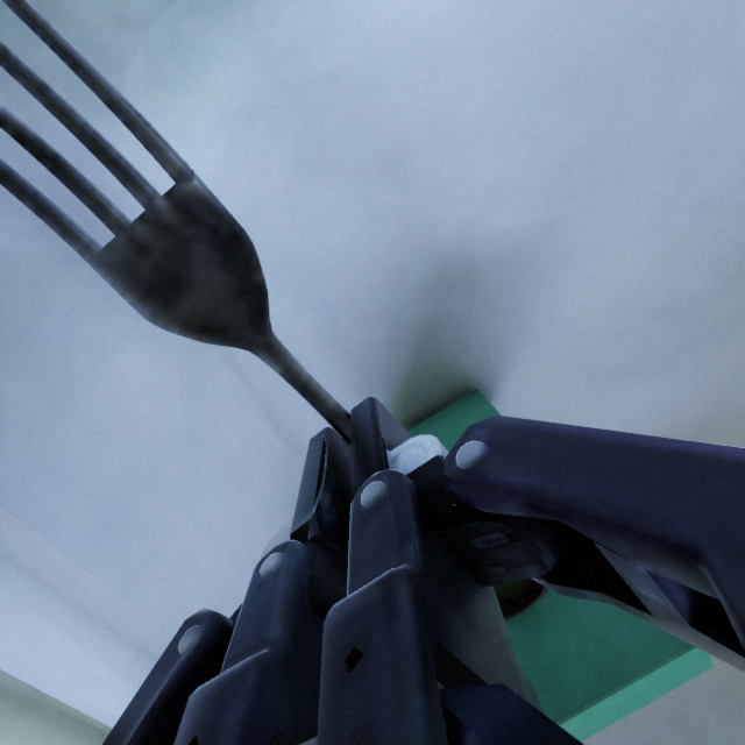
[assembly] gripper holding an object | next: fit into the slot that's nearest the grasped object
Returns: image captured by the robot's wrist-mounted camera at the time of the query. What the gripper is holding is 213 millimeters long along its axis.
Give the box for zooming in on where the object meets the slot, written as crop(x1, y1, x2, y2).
crop(460, 500, 610, 650)
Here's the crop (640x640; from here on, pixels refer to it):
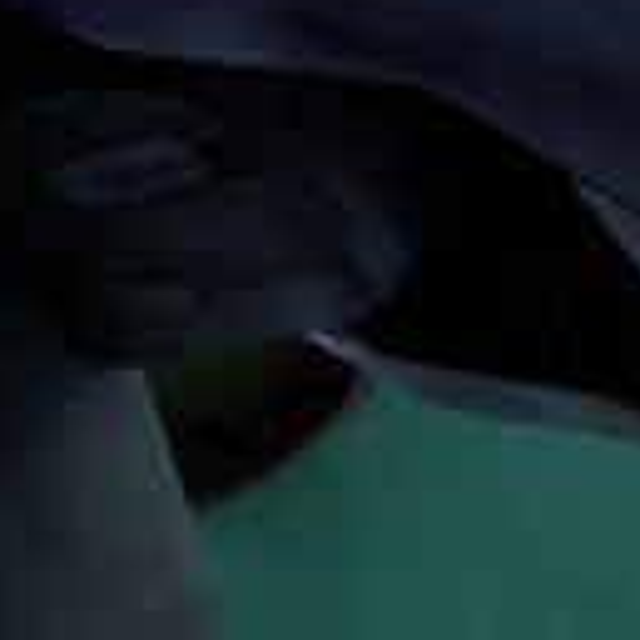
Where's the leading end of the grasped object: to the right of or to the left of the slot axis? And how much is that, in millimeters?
2.8 mm right
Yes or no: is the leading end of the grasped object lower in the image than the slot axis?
no
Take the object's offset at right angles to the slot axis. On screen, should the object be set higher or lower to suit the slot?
lower
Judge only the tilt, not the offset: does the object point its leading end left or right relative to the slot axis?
right
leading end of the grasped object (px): (255, 402)
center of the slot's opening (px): (232, 436)
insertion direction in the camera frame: [0.49, 0.72, 0.50]
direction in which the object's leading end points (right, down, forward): [0.60, 0.66, 0.45]
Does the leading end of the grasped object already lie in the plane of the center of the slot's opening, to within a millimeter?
yes
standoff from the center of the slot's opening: 0.8 mm
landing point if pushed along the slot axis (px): (258, 407)
